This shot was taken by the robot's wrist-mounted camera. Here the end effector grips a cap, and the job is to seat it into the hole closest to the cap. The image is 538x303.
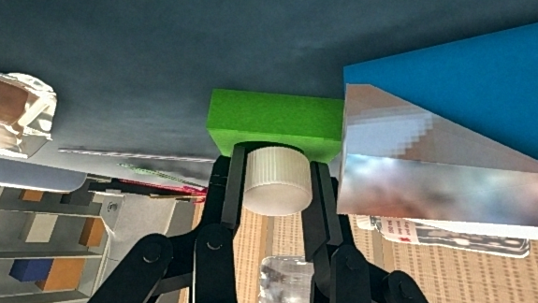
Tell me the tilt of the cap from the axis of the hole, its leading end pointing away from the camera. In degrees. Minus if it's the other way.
22
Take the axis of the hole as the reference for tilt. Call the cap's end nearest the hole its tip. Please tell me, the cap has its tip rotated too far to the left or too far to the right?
Too far to the left.
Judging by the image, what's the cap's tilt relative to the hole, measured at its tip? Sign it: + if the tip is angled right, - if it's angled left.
-4°
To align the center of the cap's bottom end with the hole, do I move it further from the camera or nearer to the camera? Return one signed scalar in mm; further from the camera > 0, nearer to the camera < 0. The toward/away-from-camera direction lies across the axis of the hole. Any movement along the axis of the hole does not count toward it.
-3.0
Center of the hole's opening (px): (268, 150)
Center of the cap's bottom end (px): (275, 166)
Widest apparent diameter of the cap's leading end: 68 px
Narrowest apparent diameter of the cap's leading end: 37 px
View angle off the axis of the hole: 77 deg
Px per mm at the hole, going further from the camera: 0.5
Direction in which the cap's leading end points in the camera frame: [0.02, -0.69, 0.73]
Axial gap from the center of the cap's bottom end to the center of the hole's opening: 6.5 mm
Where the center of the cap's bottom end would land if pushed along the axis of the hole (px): (276, 152)
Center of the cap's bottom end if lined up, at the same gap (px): (267, 164)
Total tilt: 22 deg
